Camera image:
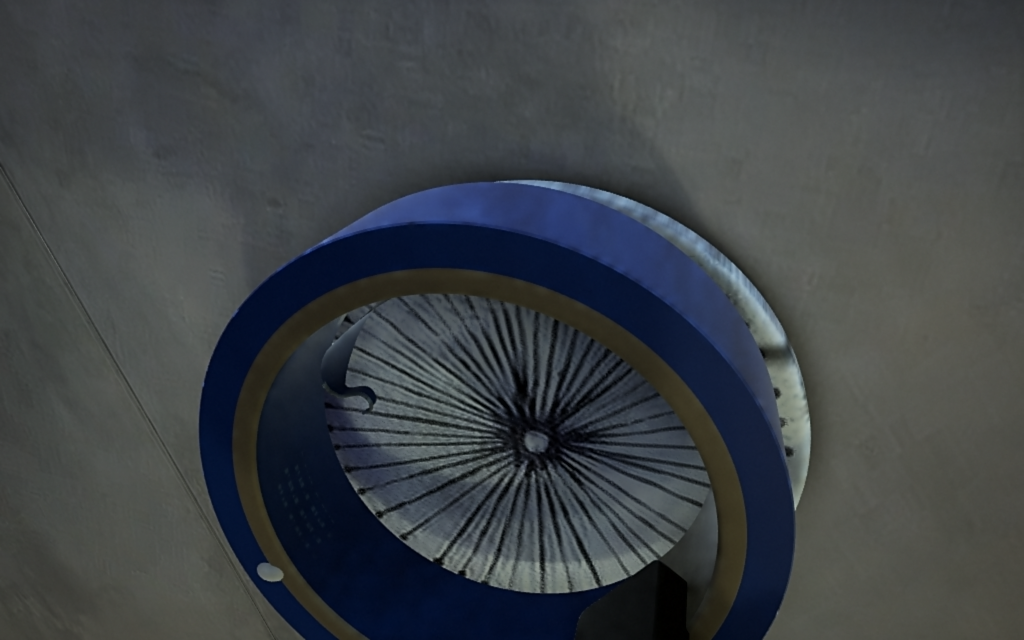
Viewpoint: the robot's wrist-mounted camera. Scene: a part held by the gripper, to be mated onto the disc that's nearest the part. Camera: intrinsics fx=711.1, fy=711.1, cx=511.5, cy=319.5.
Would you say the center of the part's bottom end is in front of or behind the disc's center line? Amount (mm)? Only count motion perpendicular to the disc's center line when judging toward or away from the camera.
6.7 mm in front
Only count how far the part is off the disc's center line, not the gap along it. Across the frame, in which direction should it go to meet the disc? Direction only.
right
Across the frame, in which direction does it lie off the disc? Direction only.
left
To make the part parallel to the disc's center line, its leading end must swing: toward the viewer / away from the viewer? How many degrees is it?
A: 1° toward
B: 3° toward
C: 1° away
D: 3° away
B
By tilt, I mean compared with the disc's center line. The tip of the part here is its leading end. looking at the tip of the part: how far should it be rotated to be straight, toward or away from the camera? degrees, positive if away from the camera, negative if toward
-3°
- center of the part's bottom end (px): (507, 436)
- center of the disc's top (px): (535, 439)
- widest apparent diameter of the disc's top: 521 px
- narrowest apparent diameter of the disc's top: 417 px
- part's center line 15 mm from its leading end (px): (485, 484)
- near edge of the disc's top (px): (636, 211)
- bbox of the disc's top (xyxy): [304, 190, 809, 624]
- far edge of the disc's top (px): (464, 596)
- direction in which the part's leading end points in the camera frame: [0.24, -0.39, 0.89]
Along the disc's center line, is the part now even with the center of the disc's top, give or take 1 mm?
no
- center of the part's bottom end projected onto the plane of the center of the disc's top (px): (522, 404)
